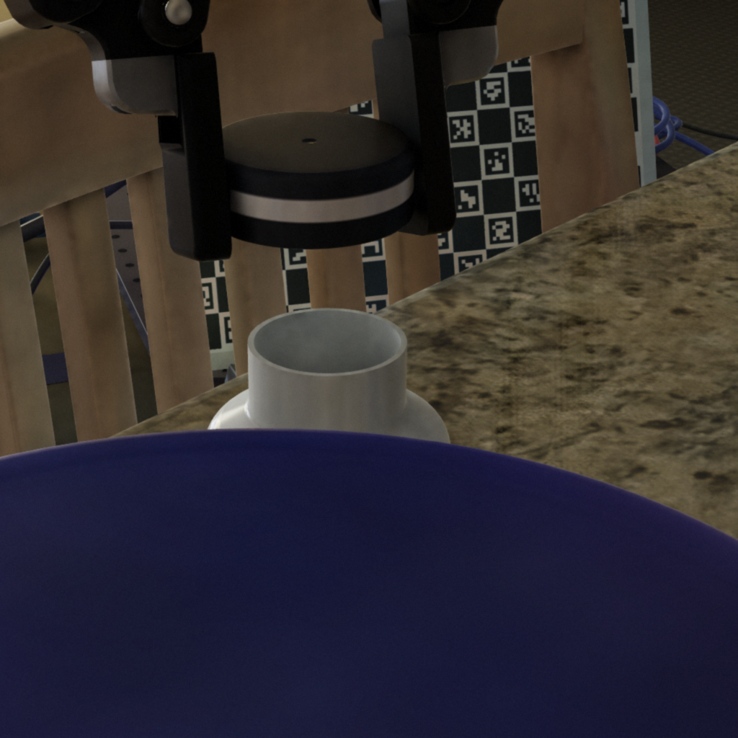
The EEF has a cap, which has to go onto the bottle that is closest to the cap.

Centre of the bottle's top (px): (327, 340)
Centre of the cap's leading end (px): (310, 212)
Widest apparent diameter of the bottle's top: 158 px
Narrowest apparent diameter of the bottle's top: 67 px
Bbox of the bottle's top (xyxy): [248, 308, 405, 375]
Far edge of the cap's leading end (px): (310, 178)
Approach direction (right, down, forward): [-0.01, 0.90, 0.44]
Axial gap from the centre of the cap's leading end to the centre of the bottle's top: 27 mm
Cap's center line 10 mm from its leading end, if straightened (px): (309, 163)
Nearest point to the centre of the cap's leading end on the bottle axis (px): (327, 214)
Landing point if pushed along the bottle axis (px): (310, 338)

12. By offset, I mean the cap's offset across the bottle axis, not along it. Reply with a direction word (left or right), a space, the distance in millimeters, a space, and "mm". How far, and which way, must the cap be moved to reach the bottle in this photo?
right 3 mm

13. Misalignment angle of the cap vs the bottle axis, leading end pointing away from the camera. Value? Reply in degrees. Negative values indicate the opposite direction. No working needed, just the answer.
-0.8

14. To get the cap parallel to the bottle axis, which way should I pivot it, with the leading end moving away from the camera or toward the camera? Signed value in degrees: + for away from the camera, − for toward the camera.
0.8
